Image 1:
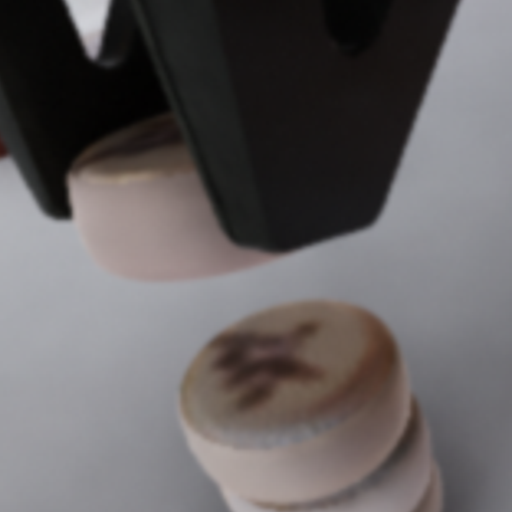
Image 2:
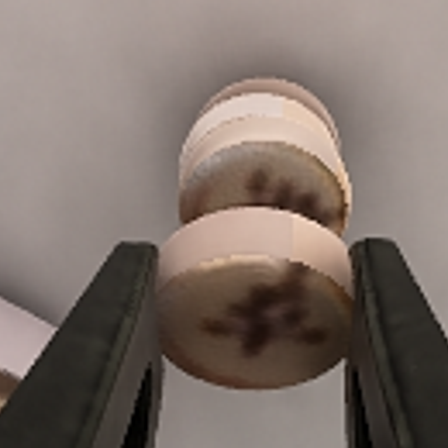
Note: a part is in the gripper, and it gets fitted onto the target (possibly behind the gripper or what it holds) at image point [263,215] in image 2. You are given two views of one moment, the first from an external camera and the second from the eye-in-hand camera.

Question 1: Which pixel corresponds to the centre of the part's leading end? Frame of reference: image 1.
[223, 226]

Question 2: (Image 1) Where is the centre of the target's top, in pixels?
[282, 362]

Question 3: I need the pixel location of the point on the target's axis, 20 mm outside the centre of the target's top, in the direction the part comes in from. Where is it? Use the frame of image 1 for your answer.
[227, 207]

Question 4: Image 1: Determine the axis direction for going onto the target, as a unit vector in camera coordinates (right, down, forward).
[0.19, 0.72, 0.67]

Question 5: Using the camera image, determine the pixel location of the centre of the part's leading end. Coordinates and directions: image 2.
[255, 277]

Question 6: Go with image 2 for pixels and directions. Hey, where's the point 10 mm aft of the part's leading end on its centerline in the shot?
[253, 332]

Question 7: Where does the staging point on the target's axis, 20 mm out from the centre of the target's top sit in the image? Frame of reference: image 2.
[260, 291]

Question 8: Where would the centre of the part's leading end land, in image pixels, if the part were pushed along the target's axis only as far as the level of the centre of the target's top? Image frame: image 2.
[258, 206]

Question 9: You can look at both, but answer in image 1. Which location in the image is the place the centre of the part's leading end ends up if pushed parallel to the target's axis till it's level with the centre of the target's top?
[277, 372]

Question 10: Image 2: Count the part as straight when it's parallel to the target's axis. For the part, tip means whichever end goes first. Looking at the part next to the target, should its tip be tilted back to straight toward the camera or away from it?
Its tip should be tilted back away from the camera.

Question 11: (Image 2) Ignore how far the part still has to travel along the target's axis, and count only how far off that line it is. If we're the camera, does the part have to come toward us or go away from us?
away from us

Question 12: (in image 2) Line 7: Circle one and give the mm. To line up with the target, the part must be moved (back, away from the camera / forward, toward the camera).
Back, away from the camera, 2 mm
